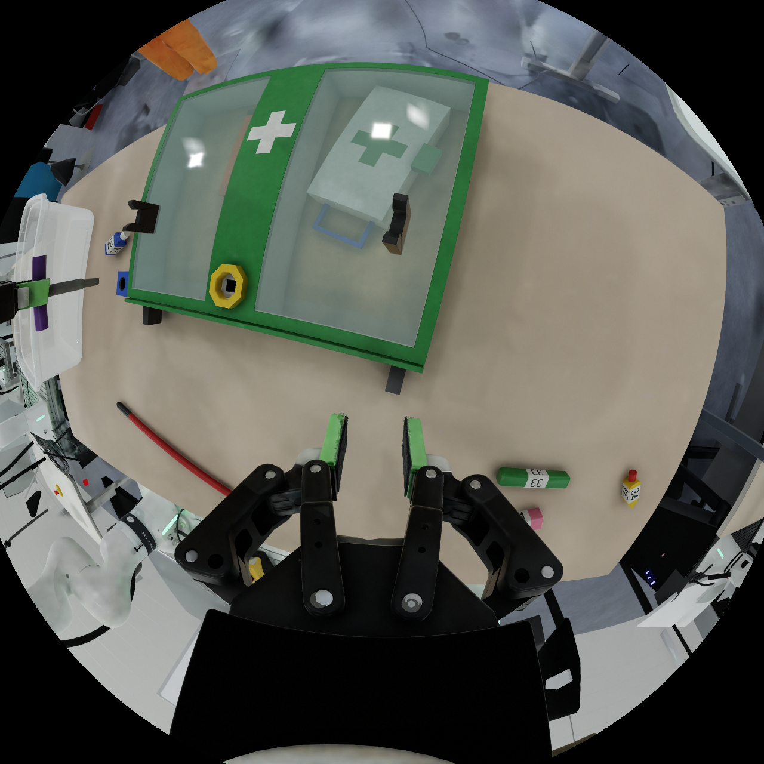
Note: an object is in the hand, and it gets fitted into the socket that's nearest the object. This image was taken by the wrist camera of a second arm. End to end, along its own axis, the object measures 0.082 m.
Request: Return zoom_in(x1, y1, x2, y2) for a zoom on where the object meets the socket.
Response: zoom_in(50, 220, 150, 320)
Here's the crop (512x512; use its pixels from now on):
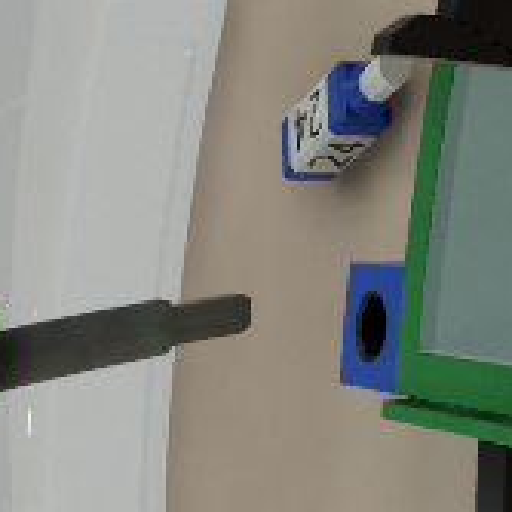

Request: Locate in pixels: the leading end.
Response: (246, 311)

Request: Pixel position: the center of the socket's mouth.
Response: (370, 326)

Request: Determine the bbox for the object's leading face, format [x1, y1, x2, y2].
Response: [240, 293, 253, 328]

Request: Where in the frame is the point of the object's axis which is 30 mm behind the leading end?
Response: (129, 333)

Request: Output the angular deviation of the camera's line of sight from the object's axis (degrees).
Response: 65°

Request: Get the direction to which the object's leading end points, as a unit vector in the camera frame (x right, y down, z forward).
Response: [0.16, -0.35, 0.92]

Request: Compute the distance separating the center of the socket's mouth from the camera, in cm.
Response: 37.6 cm

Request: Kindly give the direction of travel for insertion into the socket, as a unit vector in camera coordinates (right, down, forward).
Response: [0.14, -0.28, 0.95]

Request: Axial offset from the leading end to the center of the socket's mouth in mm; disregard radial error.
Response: 34.9 mm

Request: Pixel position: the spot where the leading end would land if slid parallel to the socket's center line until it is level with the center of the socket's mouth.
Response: (372, 302)

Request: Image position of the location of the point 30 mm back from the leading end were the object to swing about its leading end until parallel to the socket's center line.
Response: (129, 321)

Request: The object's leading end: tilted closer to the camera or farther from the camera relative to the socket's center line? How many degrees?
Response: closer, 1°

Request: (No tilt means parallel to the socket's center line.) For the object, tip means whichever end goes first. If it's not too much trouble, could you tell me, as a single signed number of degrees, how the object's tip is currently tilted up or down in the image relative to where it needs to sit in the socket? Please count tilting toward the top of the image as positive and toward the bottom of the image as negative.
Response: +4°

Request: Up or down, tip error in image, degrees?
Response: Up 4°
